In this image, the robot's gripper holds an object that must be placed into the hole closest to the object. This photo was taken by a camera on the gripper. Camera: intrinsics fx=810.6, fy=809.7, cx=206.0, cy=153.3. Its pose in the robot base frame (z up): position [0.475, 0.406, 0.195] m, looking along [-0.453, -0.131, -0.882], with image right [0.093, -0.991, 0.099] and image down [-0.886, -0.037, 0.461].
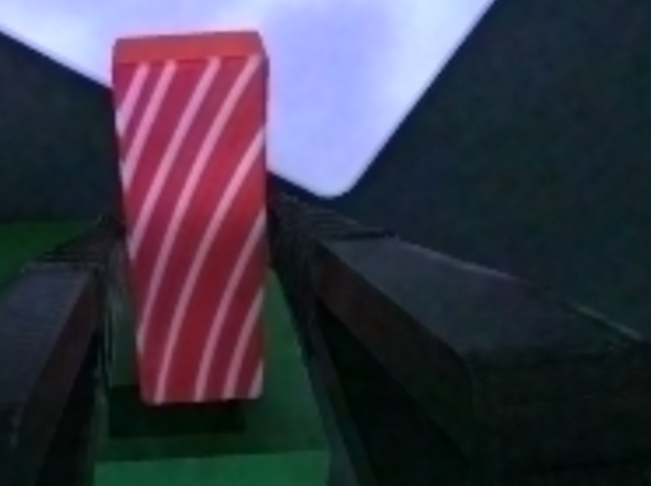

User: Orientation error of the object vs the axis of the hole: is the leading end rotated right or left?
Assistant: right
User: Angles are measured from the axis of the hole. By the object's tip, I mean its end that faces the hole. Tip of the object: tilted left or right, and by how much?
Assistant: Right by 3.3°
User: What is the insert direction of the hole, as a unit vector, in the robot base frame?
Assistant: [-1.00, -0.06, 0.00]
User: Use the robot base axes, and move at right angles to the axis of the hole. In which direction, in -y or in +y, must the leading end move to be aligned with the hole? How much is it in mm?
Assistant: 5.4 mm +y
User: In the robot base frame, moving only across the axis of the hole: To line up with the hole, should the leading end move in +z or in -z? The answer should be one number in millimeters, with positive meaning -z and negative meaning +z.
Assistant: -3.0
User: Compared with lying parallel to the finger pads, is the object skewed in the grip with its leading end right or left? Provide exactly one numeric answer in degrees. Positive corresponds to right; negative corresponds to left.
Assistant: +0.3
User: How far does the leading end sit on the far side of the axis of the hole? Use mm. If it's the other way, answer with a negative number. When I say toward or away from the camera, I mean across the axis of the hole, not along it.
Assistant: +3.5
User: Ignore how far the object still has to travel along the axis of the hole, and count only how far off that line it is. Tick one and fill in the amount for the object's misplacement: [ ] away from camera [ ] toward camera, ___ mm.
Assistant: Away from camera, 3.5 mm
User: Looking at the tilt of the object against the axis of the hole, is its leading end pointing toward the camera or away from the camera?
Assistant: away
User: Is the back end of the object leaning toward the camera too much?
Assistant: Yes
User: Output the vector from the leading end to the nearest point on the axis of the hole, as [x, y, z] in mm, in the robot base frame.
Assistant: [-0.3, 5.4, 3.0]
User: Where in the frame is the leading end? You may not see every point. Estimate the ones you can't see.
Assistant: (201, 382)
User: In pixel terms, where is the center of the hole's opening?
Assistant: (175, 408)
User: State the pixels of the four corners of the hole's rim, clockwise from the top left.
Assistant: (107, 386), (237, 380), (247, 431), (107, 439)
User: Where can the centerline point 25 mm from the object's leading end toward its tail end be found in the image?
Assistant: (197, 288)
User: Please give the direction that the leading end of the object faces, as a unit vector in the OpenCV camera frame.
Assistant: [0.03, 0.86, 0.51]
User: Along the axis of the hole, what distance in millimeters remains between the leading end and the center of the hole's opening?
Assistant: 3.9 mm
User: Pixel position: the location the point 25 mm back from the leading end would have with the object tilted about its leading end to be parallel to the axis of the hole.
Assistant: (204, 283)
